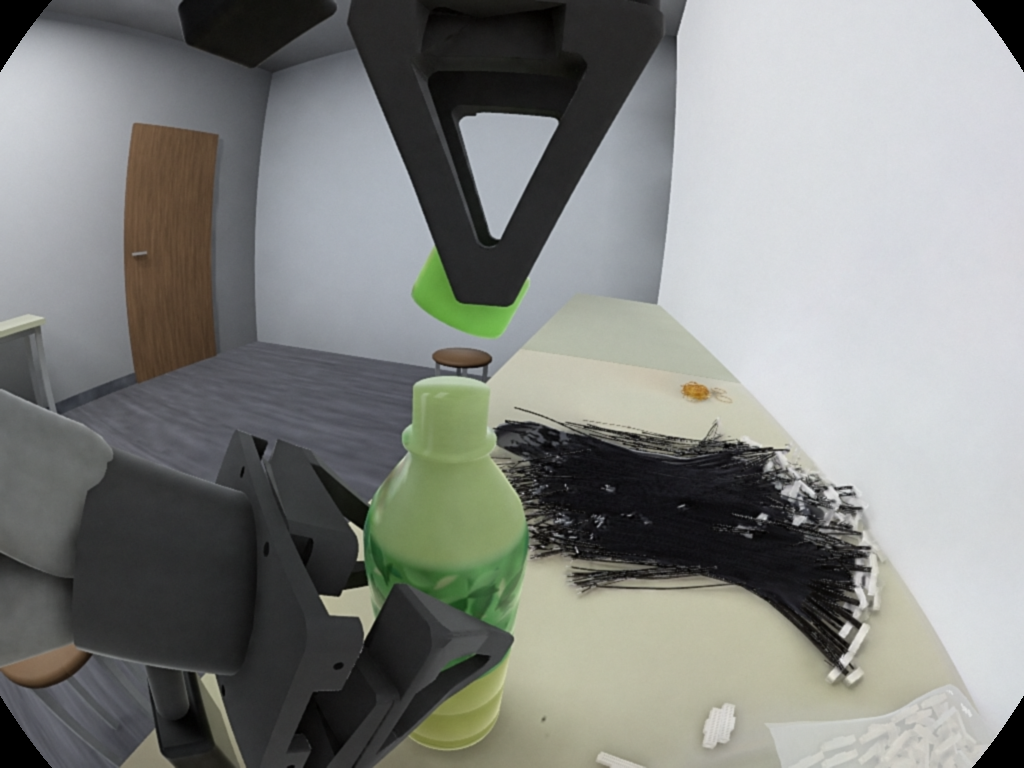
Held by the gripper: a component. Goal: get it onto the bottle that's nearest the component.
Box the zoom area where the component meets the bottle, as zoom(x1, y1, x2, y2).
zoom(340, 280, 540, 480)
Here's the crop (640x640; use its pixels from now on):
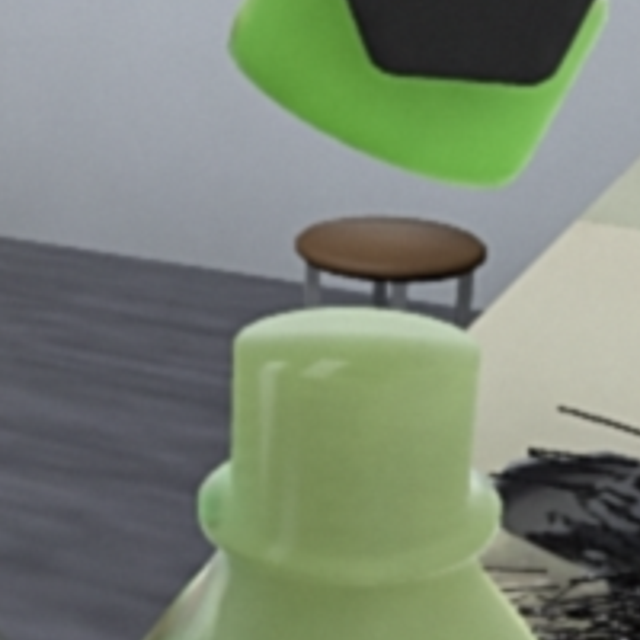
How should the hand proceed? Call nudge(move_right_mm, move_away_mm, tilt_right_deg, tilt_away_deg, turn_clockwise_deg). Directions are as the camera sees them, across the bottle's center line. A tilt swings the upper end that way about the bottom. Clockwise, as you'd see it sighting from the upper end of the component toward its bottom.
nudge(-0.4, 0.2, -22, 8, 0)
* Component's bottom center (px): (374, 103)
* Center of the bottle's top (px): (358, 344)
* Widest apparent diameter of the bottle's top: 247 px
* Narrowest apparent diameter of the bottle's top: 84 px
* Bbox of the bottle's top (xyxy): [234, 305, 480, 389]
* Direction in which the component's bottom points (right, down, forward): [-0.47, 0.81, 0.36]
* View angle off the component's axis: 74°
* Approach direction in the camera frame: [-0.09, 0.94, 0.32]
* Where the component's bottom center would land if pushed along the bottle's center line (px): (362, 344)
